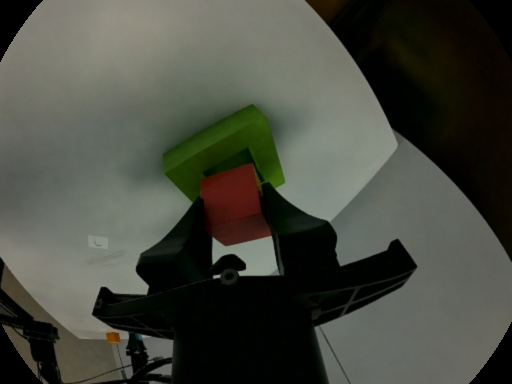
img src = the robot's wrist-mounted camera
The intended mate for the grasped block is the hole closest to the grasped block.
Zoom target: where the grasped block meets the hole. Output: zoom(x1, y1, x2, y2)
zoom(140, 150, 270, 280)
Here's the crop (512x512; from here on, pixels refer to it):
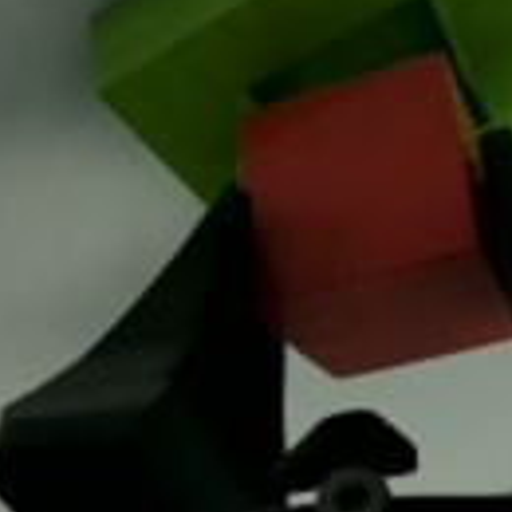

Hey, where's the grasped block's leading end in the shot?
(374, 141)

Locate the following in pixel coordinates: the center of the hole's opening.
(373, 110)

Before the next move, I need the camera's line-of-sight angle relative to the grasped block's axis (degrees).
53

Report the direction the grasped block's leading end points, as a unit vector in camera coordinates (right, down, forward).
[-0.15, -0.81, 0.57]

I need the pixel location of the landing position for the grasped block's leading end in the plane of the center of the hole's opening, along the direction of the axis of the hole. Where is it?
(358, 110)

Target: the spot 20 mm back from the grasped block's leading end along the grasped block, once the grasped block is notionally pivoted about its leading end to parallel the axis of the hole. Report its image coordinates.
(410, 214)

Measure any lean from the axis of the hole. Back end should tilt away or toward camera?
toward

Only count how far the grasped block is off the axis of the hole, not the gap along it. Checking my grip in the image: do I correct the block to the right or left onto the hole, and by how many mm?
Right, 2.9 mm

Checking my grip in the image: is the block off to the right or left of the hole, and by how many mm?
Left, 2.9 mm

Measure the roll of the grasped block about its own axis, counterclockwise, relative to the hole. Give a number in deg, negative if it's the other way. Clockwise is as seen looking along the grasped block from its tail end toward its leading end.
0

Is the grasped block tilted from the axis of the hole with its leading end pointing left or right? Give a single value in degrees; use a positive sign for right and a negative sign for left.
16
